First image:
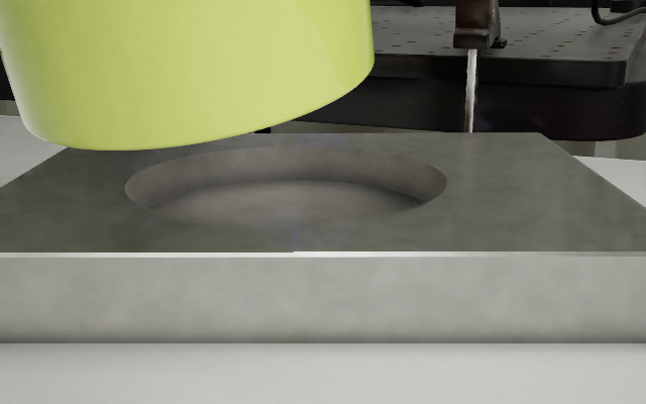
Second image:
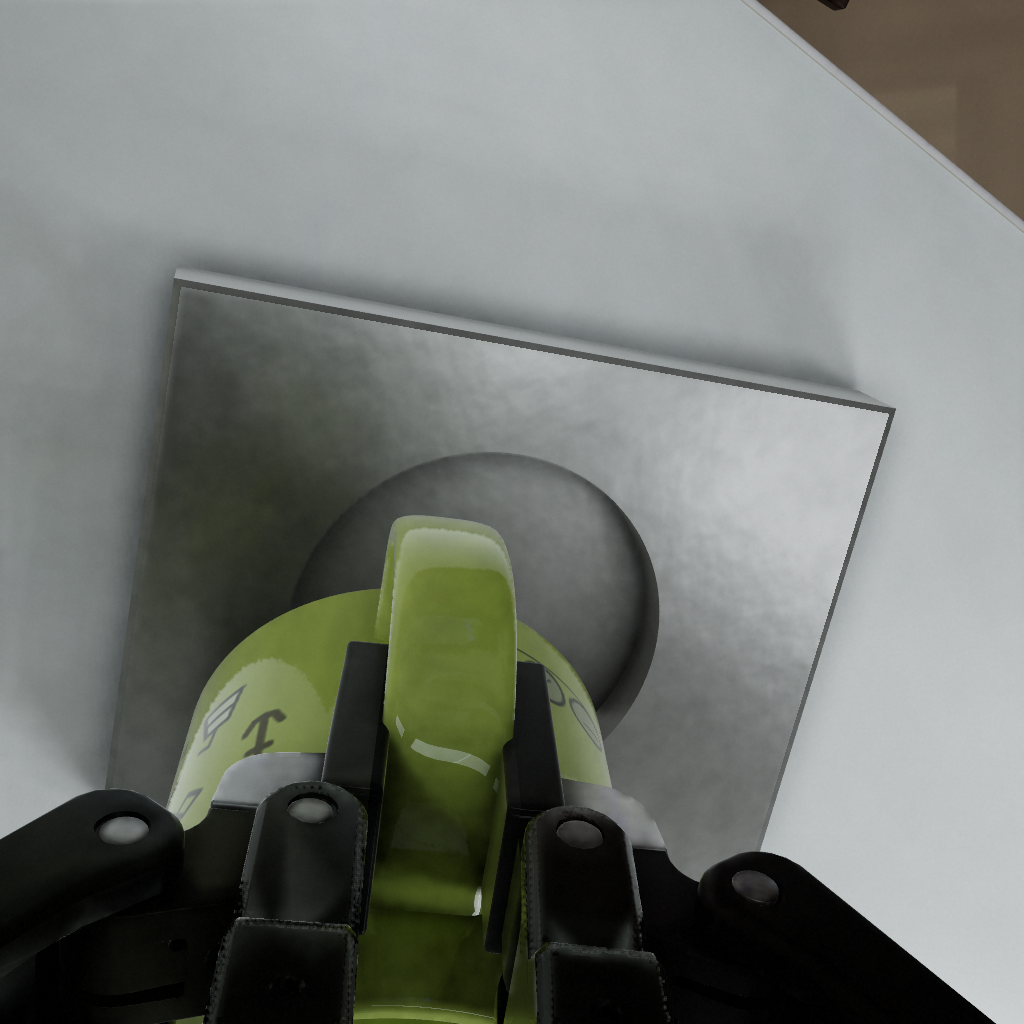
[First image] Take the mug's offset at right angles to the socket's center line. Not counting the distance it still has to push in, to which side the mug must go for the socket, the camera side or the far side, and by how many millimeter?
To the far side, 15.0 mm.
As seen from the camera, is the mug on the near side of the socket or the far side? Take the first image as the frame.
near
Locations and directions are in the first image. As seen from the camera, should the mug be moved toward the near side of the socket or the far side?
far
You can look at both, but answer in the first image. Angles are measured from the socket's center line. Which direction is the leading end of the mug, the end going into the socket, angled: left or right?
right
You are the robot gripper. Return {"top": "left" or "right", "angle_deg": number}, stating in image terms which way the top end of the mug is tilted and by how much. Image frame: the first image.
{"top": "left", "angle_deg": 8.0}
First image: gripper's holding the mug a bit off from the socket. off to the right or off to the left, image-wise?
to the left
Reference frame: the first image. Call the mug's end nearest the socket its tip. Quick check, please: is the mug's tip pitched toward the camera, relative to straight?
No
